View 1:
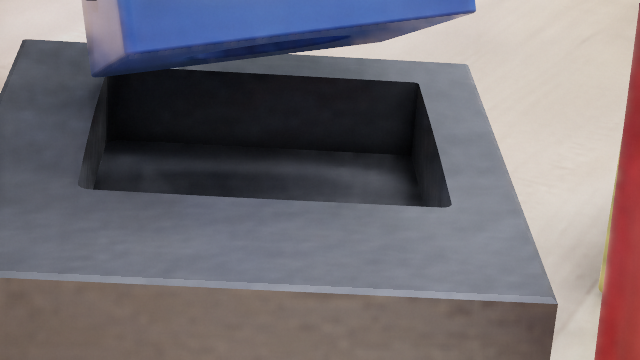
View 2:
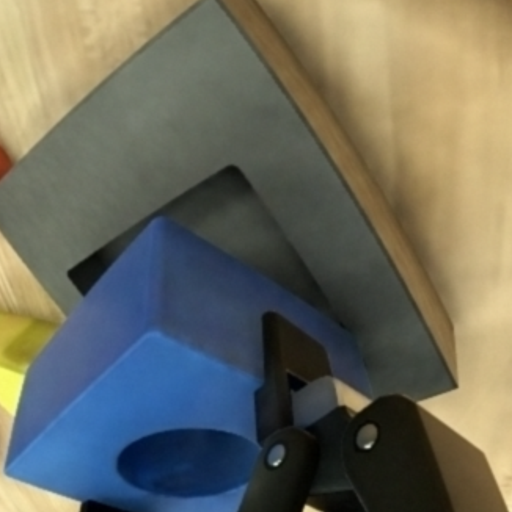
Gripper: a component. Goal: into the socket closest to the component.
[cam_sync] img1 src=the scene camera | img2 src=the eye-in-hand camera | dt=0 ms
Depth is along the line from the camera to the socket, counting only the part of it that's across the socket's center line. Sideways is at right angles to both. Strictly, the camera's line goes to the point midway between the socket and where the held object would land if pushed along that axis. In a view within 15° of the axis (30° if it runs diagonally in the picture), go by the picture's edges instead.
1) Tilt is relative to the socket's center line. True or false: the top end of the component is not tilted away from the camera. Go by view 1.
False
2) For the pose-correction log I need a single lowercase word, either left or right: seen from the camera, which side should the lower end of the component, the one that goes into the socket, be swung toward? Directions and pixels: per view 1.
left
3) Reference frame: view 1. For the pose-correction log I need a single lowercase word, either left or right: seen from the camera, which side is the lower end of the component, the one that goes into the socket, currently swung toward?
right
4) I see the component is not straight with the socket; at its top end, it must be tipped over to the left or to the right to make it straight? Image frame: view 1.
It must be tipped to the right.
